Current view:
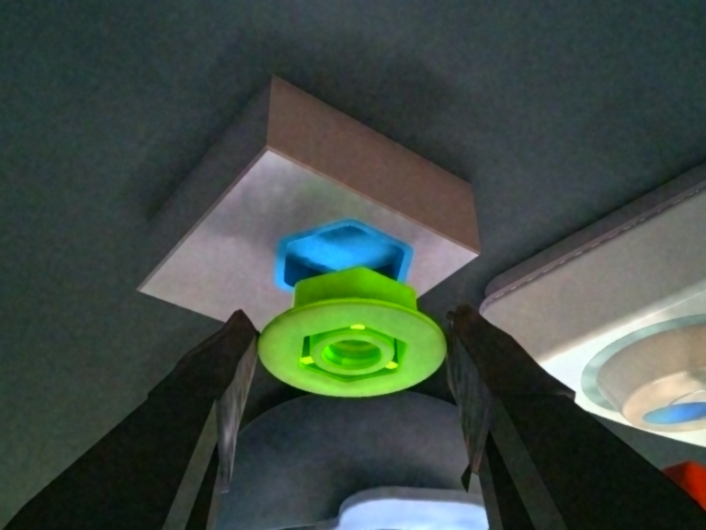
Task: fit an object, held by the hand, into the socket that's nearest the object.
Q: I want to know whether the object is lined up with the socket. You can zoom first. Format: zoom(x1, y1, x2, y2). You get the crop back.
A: zoom(230, 130, 460, 360)
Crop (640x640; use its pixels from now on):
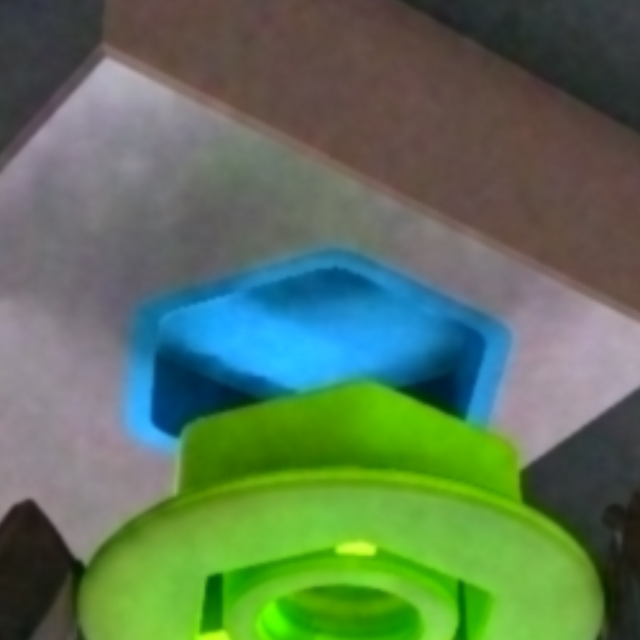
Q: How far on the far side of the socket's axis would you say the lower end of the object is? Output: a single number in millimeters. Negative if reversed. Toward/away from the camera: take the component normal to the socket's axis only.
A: -2.7
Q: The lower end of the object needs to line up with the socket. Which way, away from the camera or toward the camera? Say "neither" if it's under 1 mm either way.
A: Away
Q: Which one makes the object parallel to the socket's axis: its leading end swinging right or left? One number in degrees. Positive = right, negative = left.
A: -1
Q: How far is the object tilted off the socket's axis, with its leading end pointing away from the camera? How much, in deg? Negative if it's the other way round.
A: -1
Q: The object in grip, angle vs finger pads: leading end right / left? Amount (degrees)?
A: 0°
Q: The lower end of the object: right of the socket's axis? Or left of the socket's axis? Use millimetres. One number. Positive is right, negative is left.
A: 1.9
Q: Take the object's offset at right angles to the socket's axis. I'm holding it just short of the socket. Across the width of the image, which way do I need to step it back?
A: To the left.
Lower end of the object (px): (340, 485)
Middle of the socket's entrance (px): (314, 382)
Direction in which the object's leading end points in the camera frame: [0.00, -0.81, 0.59]
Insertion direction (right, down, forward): [-0.01, -0.80, 0.60]
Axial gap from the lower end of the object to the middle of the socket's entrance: 11.4 mm
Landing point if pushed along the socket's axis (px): (339, 361)
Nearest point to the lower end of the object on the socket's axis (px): (314, 505)
